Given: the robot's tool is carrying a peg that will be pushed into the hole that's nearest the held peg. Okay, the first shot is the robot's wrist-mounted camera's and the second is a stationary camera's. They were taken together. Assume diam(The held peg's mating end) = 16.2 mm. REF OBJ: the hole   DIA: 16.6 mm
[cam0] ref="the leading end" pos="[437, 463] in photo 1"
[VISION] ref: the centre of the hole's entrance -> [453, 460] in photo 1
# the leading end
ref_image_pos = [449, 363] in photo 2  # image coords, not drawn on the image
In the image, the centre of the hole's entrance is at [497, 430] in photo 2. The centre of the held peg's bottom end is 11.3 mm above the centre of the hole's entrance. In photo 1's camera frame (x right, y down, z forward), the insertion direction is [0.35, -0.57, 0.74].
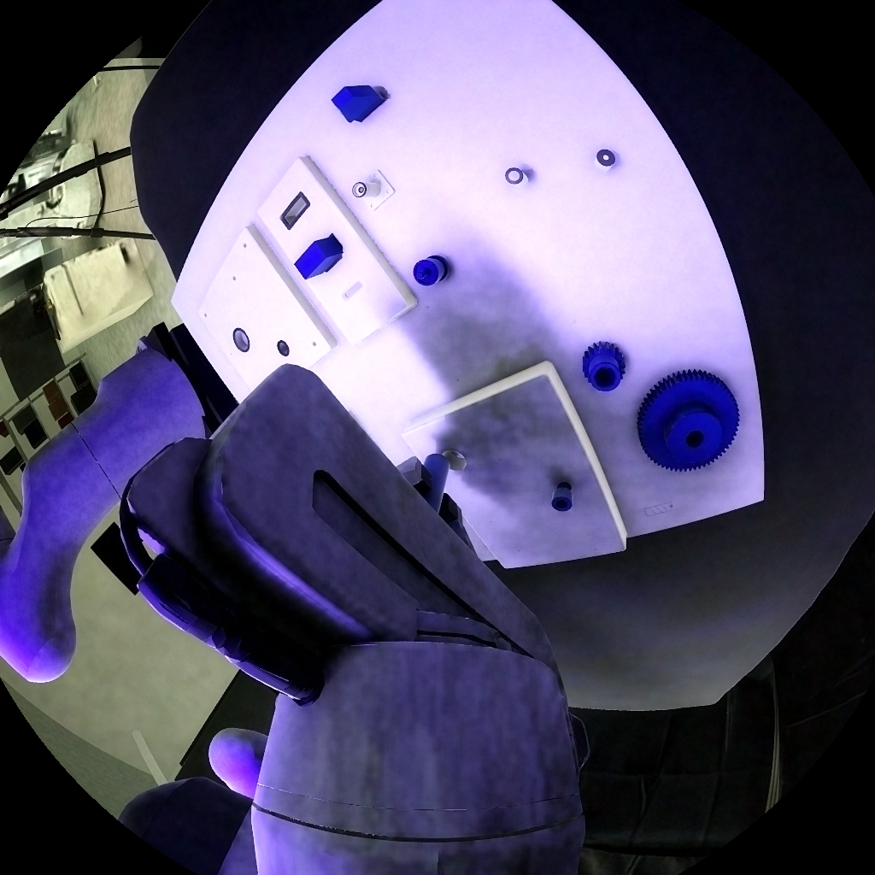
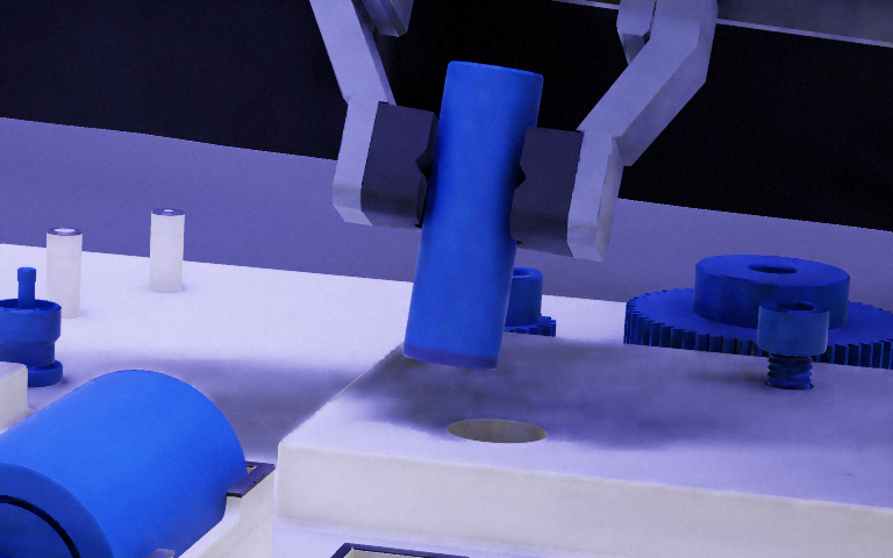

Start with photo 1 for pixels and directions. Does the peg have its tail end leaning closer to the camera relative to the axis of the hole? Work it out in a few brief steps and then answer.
Leading end at [437, 463]
30 mm back along its center line: [427, 496]
If it were straight, that would be at [418, 496]
The difference has a component of 3.5 px closer to the camera
At about 1.09 px/mm, that's 3.5 / 1.09 = 3.2 mm
Its tail end leans asin(3.2 / 30) = 6° that way, so its leading end points farther from the camera
So: yes

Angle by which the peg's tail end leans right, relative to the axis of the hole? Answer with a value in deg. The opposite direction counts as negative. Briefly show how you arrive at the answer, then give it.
Leading end at [437, 463]
30 mm back along its center line: [427, 496]
If it were straight, that would be at [418, 496]
The difference has a component of 7.9 px right
At about 1.78 px/mm, that's 7.9 / 1.78 = 4.4 mm
Its tail end leans asin(4.4 / 30) = 8° that way, so its leading end points left
So: +8

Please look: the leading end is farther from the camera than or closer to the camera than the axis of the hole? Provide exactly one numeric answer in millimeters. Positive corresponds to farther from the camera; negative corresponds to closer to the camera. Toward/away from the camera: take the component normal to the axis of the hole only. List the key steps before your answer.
Photo 1: leading end at [437, 463], hole at [453, 460]
Photo 2: leading end at [449, 363], hole at [497, 430]
Let g be the gap along the axis, d the offset away from photo 1's camera, and s the offset to the right in photo 1
s ≈ -8.4 mm
In photo 1 it looks 6.1 mm out along the axis: 0.7 g + 0.72 d + 0.02 s = 6.1
In photo 2 it looks 10.6 mm out along the axis: 0.97 g - 0.22 d + 0.09 s = 10.6
Solving: g = 11.2 mm, d = -2.2 mm
So: -2.2

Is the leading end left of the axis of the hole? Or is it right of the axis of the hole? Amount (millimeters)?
8.4 mm left
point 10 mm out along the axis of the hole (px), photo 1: [448, 470]
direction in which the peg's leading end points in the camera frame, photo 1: [0.18, -0.56, 0.81]
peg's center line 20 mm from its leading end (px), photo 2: [467, 245]
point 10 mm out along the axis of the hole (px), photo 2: [500, 372]
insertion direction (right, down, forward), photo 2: [-0.05, 0.98, 0.18]
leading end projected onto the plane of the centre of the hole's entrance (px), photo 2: [445, 429]
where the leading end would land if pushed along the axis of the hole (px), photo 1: [443, 452]
